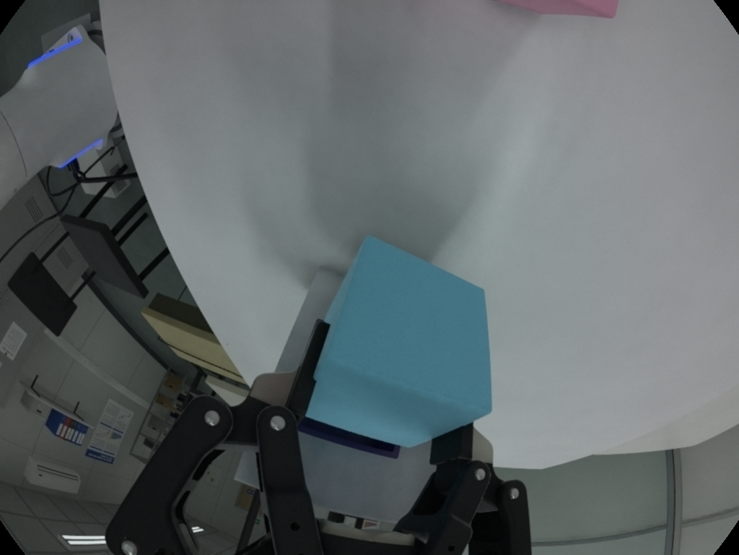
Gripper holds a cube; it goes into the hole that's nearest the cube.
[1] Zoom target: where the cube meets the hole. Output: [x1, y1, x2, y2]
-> [190, 220, 460, 490]
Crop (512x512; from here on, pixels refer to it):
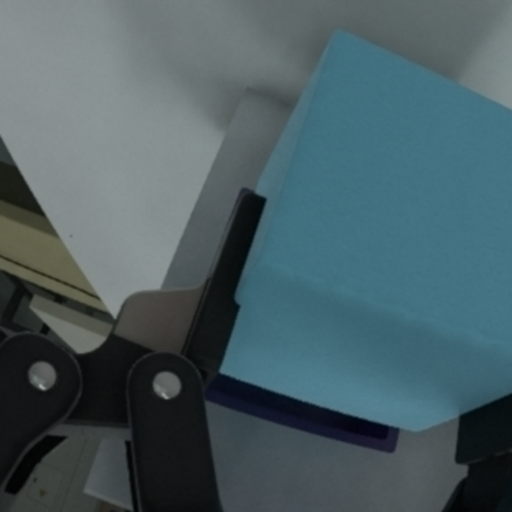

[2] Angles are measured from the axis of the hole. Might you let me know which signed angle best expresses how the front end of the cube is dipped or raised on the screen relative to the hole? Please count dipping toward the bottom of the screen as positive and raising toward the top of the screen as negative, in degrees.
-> +5°

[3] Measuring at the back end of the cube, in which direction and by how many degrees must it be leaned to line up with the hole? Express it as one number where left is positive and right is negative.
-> +4°

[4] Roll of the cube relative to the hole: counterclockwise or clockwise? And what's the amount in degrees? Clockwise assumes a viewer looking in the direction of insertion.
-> 0°

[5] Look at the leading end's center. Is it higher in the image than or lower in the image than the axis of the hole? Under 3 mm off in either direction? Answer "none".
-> none

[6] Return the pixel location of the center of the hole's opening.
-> (313, 317)

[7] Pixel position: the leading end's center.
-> (334, 299)

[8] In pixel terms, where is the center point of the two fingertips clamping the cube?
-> (387, 248)

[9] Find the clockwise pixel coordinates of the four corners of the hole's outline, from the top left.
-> (248, 198), (421, 260), (386, 441), (182, 379)

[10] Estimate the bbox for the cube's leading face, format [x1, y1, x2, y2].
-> [193, 173, 440, 433]

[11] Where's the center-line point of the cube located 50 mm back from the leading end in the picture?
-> (424, 208)

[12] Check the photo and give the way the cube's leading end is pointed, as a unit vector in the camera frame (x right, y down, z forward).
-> [-0.37, 0.62, 0.69]

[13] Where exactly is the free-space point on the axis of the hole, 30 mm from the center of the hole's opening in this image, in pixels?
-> (344, 287)

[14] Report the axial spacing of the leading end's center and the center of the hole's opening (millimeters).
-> 21.1 mm

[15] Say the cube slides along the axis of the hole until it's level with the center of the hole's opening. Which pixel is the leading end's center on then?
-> (313, 319)
